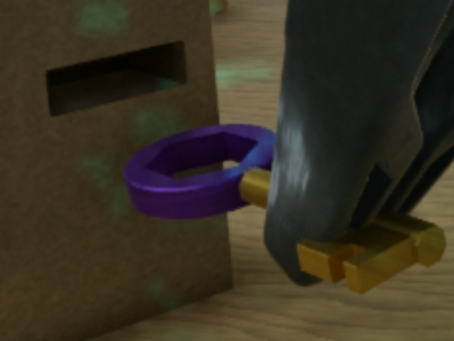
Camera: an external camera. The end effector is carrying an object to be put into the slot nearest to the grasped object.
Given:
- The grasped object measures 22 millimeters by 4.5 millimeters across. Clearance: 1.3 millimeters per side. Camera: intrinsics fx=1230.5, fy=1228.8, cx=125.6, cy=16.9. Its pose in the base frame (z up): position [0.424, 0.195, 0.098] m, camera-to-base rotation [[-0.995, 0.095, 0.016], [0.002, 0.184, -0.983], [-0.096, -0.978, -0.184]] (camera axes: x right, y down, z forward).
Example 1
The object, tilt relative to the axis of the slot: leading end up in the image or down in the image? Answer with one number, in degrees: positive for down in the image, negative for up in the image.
+1
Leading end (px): (160, 154)
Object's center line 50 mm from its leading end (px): (411, 240)

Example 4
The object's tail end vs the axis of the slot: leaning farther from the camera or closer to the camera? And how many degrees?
0°
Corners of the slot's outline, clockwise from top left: (44, 70), (183, 39), (187, 84), (50, 117)
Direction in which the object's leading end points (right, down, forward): [-0.53, -0.09, 0.85]
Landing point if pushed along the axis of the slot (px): (116, 137)
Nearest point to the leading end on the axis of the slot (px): (164, 90)

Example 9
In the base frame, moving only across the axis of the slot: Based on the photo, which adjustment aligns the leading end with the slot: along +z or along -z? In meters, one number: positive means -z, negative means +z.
-0.0092

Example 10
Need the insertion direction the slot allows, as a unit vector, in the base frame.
[0.52, -0.85, 0.00]

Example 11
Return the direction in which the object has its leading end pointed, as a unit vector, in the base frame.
[0.53, -0.85, -0.01]

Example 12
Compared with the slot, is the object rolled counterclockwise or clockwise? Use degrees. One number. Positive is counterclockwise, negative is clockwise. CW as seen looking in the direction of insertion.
+8

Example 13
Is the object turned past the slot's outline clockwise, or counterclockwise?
counterclockwise
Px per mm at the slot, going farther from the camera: 5.6

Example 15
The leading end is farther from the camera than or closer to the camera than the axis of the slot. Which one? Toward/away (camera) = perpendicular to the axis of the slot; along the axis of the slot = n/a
Farther
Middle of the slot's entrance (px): (118, 77)
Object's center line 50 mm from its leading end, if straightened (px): (408, 246)

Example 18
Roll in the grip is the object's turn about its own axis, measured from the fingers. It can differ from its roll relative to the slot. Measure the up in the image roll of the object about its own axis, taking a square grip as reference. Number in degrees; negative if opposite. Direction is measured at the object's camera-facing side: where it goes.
-7

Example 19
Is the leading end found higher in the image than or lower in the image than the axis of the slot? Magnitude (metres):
Lower, 0.0088 m

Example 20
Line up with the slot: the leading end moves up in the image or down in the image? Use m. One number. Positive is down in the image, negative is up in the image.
-0.0088
